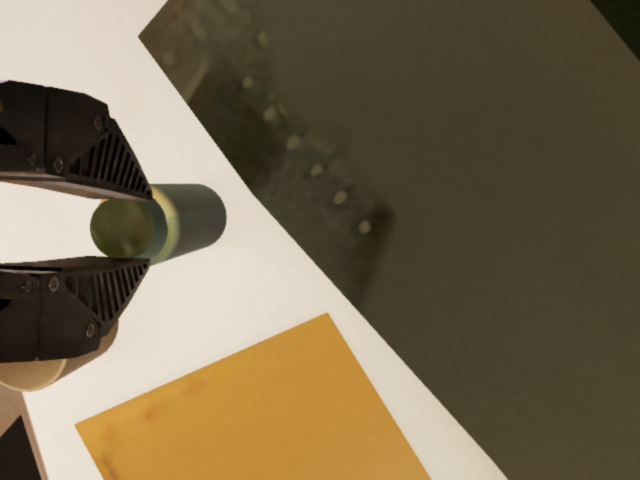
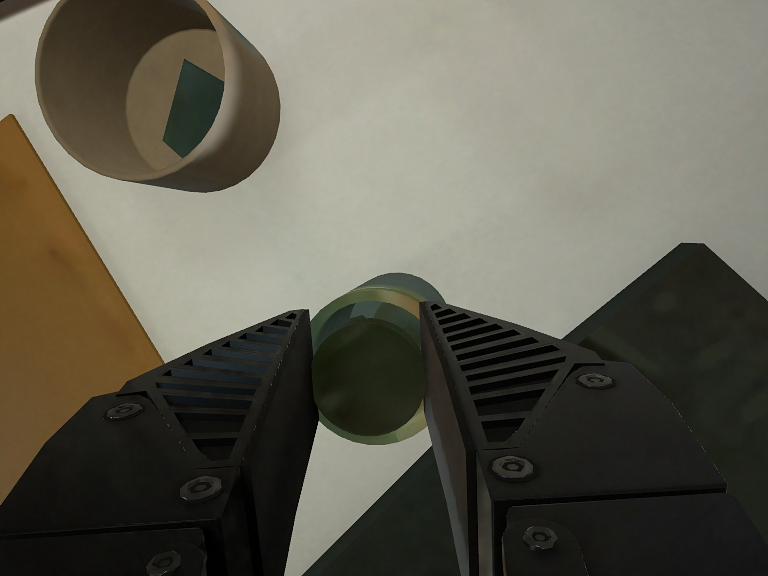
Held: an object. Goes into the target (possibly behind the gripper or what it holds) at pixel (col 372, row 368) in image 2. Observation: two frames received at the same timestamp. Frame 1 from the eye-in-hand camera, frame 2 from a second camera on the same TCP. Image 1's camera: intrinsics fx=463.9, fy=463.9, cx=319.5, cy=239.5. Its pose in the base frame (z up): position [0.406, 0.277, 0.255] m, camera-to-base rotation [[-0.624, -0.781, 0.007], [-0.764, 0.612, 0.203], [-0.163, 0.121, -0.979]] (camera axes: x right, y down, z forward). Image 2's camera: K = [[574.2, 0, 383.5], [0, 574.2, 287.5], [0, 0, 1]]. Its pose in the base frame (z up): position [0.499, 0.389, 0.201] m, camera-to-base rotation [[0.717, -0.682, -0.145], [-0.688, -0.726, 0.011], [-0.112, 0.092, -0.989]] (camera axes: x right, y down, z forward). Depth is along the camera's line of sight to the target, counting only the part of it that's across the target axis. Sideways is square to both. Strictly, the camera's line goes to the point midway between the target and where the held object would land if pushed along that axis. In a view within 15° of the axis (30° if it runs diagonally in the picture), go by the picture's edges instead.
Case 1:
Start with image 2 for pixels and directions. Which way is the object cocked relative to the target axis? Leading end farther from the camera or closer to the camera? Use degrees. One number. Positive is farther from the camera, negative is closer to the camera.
-2.7

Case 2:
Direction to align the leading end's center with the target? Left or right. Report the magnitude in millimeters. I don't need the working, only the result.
Right, 0.1 mm

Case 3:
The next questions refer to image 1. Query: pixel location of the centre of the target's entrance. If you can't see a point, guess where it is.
(132, 226)

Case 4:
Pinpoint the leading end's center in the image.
(126, 227)

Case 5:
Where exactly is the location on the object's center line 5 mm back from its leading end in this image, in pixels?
(120, 228)

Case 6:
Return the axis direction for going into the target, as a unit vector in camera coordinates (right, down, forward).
[0.16, -0.12, 0.98]

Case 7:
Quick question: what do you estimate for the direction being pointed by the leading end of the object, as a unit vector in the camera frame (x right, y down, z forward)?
[0.10, -0.11, 0.99]

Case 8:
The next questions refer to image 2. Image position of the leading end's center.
(370, 372)

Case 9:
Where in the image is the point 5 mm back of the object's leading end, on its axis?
(367, 379)

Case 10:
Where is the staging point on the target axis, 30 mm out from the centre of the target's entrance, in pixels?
(351, 405)

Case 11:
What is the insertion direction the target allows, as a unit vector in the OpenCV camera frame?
[0.11, -0.09, 0.99]

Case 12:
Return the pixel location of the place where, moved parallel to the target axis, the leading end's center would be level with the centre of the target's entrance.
(372, 368)

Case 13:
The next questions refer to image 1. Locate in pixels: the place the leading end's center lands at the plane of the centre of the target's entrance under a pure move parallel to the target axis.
(132, 226)

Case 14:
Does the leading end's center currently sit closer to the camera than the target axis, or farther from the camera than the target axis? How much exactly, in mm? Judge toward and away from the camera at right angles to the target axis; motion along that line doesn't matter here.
Farther, 0.2 mm
